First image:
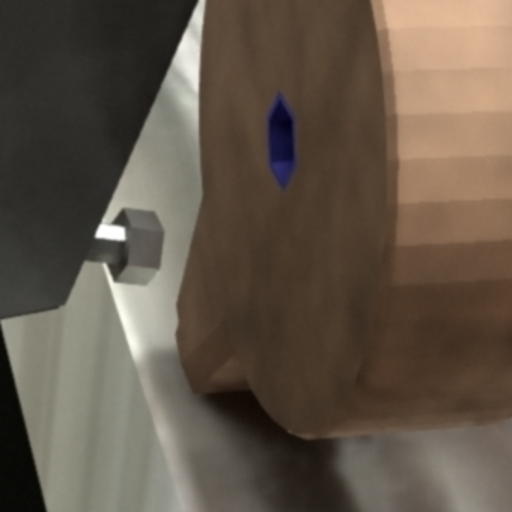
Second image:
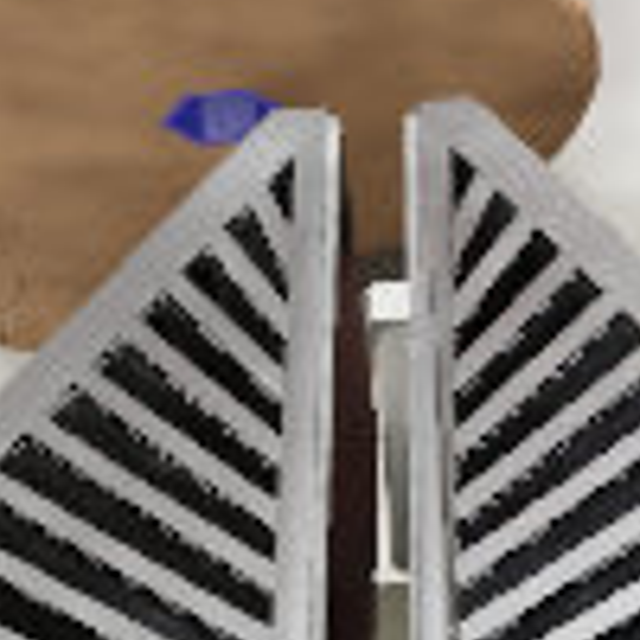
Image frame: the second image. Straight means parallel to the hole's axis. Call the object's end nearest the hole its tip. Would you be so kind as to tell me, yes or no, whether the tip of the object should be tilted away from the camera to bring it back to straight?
No
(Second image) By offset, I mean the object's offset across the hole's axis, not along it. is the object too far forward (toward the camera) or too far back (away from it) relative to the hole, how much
too far back, 2.6 mm
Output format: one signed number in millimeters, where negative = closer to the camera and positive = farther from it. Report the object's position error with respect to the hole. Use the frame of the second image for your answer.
2.6
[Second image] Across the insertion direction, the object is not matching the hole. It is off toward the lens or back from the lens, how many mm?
Back from the lens, 2.6 mm.
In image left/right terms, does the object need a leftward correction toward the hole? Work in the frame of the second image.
Yes
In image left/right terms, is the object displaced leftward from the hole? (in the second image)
No
